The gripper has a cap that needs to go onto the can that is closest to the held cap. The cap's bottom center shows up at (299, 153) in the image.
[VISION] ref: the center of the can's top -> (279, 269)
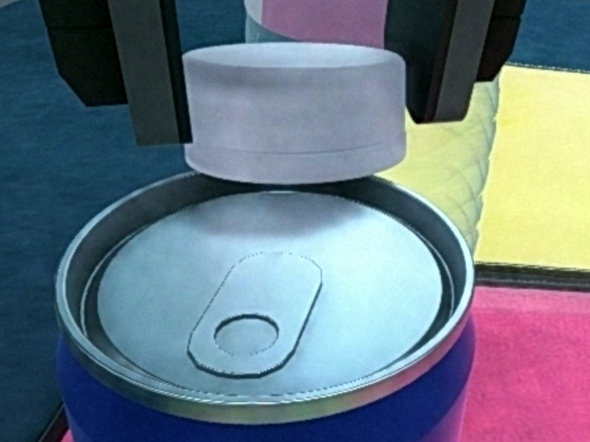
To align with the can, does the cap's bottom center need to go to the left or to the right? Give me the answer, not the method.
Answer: left
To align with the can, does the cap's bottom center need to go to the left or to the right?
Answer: left
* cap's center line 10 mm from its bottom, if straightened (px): (299, 92)
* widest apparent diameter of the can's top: 350 px
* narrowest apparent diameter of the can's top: 205 px
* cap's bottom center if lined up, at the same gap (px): (278, 233)
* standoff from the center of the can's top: 5.7 mm
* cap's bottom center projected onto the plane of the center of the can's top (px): (299, 185)
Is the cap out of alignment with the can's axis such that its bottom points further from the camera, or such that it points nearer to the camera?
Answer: nearer
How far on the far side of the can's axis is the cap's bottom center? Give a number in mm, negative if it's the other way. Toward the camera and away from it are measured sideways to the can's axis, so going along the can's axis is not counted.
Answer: 22.0
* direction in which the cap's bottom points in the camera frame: [-0.03, 0.94, 0.33]
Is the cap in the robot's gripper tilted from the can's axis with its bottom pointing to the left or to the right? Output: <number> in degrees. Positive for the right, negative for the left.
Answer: 2
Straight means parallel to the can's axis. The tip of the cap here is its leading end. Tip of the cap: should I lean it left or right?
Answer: Left.
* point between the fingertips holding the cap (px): (300, 61)
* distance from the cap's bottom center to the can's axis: 22.2 mm
